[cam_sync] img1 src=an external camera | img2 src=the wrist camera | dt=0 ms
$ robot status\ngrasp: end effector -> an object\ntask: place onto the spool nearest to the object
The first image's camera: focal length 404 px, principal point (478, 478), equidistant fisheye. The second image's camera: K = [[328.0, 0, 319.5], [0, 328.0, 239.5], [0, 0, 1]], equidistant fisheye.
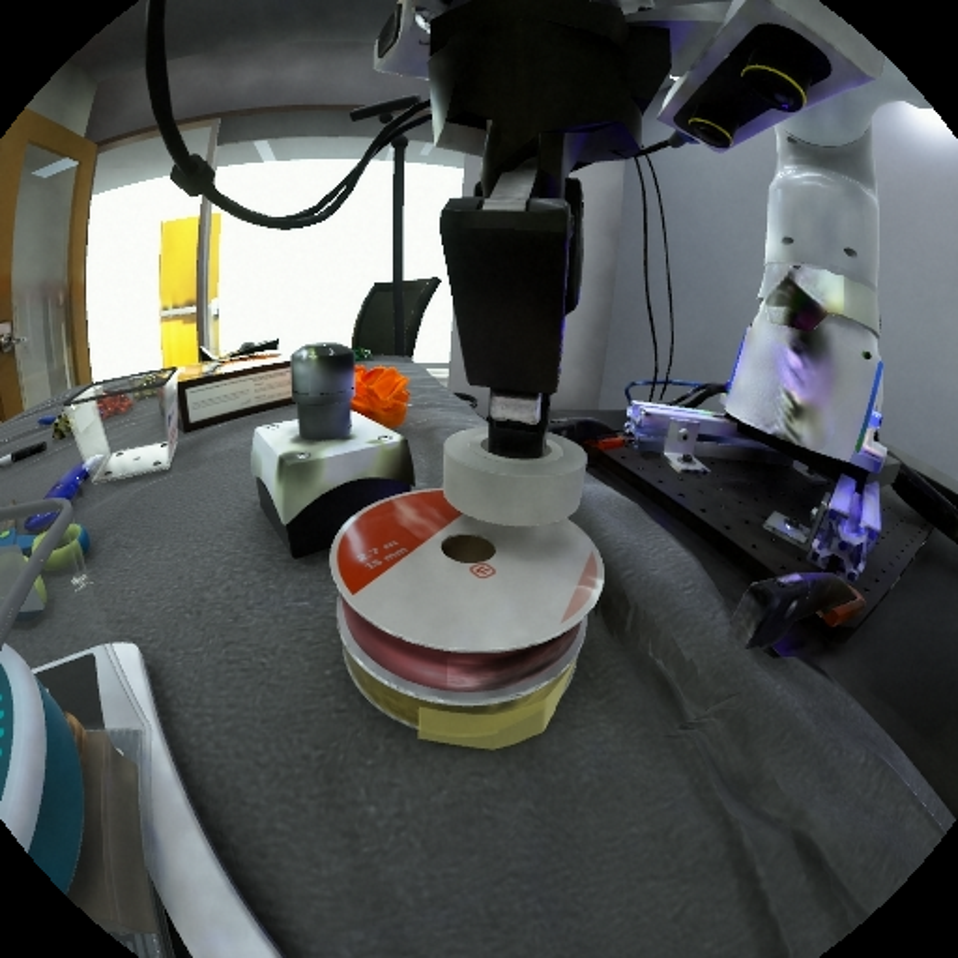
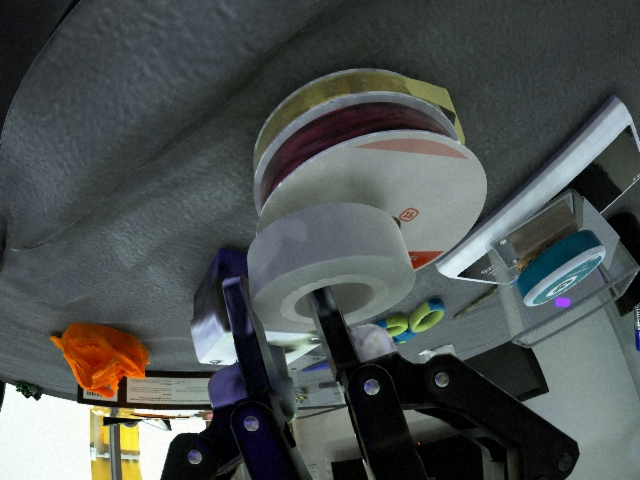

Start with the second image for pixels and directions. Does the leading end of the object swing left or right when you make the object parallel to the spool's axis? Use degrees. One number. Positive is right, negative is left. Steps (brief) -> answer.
Leading end at (324, 253)
10 mm back along its center line: (330, 277)
If it were straight, that would be at (330, 277)
The difference has a component of 0.2 px left
At about 2.96 px/mm, that's 0.2 / 2.96 = 0.1 mm
Its rear end leans asin(0.1 / 10) = 1° that way, so its leading end points right
So: -1

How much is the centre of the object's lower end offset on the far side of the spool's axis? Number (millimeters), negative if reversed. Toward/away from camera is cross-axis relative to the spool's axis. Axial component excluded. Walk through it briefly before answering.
The second image: leading end at (324, 253), spool at (378, 232)
The first image: leading end at (511, 491), spool at (468, 546)
Let g be the gap along the axis, d the offset away from the second image's camera, and s the offset to the right in the second image
s ≈ -21.8 mm
In the second image it looks 0.8 mm out along the axis: 0.83 g + 0.55 d + 0.05 s = 0.8
In the first image it looks 15.6 mm across the axis (right is positive): -1.0 d = 15.6
Solving: g = 12.6 mm, d = -15.6 mm
So: -15.6
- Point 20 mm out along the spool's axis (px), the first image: (472, 497)
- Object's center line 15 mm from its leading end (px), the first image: (515, 456)
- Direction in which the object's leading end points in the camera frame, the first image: [-0.05, 0.91, 0.41]
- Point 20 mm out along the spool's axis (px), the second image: (392, 273)
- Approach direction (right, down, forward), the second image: [-0.17, -0.80, 0.57]
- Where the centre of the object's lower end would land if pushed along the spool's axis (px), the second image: (318, 225)
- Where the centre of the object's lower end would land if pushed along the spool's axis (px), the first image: (508, 519)
